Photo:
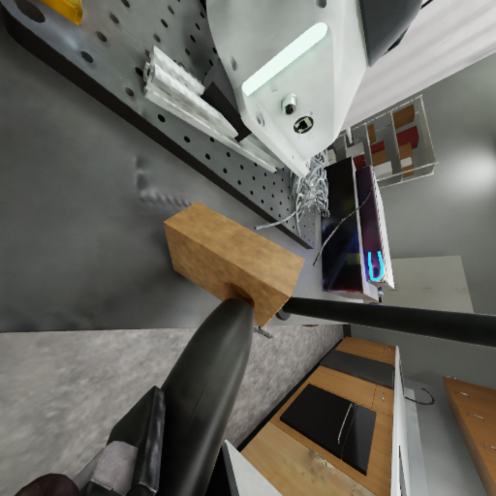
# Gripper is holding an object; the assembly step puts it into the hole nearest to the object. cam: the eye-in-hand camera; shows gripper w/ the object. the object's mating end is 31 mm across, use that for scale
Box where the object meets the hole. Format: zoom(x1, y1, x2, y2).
zoom(40, 206, 330, 496)
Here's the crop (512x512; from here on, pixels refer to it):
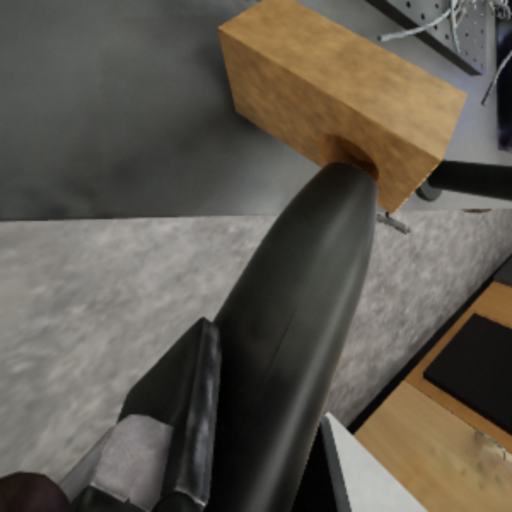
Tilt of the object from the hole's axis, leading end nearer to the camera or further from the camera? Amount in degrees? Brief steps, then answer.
If it were straight, the object would be seen about 67° from end-on
It's seen about 65° from end-on
Its back end leans 67 - 65 = 2° nearer to the camera, so its leading end points further from the camera
=> further, 2°
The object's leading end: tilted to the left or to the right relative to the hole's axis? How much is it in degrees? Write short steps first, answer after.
Leading end at (351, 177)
50 mm back along its center line: (288, 315)
If it were straight, that would be at (272, 305)
The difference has a component of 18.3 px to the right
At about 3.21 px/mm, that's 18.3 / 3.21 = 5.7 mm
Its back end leans asin(5.7 / 50) = 7° that way, so its leading end points to the left
=> left, 7°
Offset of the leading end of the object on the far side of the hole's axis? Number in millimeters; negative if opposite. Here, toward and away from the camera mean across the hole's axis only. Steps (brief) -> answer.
Leading end at (351, 177), hole at (346, 159)
Gap along the axis ≈ 4.3 mm
Pushed straight in, it lands at (356, 169)
Its miss has a component of 1.8 px further from the camera
Scale that way ≈ 1.0 px/mm
Offset = 1.8 / 1.0 = 1.8 mm
=> 1.8
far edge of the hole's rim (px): (339, 172)
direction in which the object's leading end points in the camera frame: [0.36, -0.62, 0.69]
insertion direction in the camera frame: [0.47, -0.59, 0.66]
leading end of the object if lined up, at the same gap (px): (341, 167)
